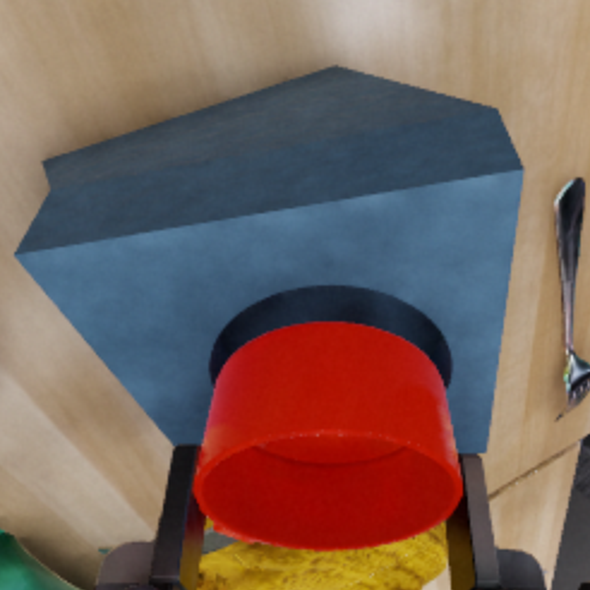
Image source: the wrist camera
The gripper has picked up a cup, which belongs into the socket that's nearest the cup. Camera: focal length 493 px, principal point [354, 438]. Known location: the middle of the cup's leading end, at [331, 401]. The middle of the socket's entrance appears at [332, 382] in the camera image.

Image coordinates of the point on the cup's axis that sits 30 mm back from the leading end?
[330, 486]

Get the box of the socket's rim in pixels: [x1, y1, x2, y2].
[210, 285, 452, 447]

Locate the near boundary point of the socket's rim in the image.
[331, 285]

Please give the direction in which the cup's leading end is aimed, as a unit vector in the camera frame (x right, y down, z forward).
[-0.02, -0.84, 0.55]

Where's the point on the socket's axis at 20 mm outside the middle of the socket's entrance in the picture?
[333, 434]

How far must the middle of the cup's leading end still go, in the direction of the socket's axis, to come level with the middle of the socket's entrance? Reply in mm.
4.4 mm

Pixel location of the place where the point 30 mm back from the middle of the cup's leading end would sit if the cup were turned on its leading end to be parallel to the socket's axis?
[332, 485]

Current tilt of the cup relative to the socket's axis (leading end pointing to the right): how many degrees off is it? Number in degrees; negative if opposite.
0.9

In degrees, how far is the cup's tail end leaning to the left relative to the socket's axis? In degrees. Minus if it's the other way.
0.9

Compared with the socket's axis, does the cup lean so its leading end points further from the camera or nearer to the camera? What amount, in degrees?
nearer, 1.0 deg

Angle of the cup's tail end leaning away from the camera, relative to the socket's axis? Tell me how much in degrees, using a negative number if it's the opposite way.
1.0

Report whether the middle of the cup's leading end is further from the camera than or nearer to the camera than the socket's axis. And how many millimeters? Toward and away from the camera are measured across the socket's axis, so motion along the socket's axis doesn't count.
further, 4.0 mm

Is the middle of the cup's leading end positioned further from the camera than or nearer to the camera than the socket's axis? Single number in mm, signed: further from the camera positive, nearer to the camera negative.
4.0
